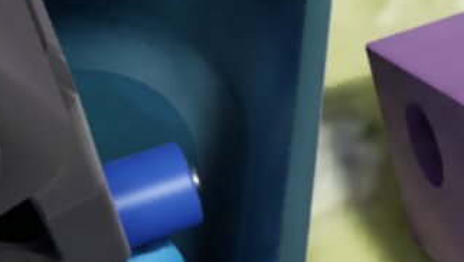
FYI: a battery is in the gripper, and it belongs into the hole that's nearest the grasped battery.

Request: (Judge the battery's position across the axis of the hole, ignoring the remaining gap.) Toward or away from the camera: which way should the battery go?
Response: Toward the camera
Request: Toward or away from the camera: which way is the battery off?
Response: Away from the camera
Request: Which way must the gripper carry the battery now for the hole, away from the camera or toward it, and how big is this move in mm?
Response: Toward the camera, 4.6 mm.
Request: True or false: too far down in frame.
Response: False
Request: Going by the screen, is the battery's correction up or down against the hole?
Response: The correction is down on the screen.
